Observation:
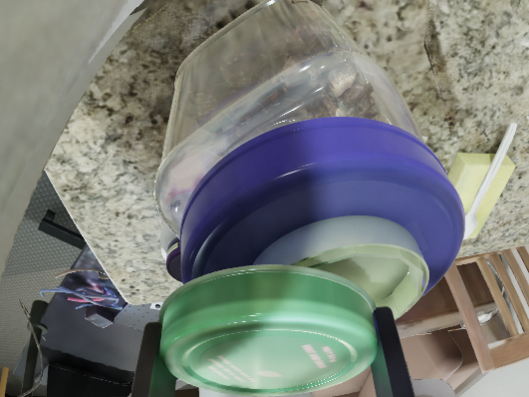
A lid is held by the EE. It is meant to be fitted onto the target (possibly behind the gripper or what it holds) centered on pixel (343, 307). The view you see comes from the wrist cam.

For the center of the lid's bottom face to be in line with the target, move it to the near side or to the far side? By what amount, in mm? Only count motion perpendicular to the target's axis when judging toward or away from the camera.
8 mm to the far side
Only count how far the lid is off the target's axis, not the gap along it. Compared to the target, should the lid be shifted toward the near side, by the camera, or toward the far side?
Toward the far side, 8 mm.
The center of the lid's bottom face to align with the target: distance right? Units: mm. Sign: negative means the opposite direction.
+27
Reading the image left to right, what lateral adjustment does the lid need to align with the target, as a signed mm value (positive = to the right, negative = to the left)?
+27 mm
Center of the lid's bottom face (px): (268, 327)
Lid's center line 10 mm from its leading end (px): (269, 354)
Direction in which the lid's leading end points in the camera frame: [-0.07, -0.78, 0.62]
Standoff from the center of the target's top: 6 mm
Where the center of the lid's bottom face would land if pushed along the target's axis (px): (266, 312)
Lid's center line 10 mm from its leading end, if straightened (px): (272, 354)
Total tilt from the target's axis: 6°
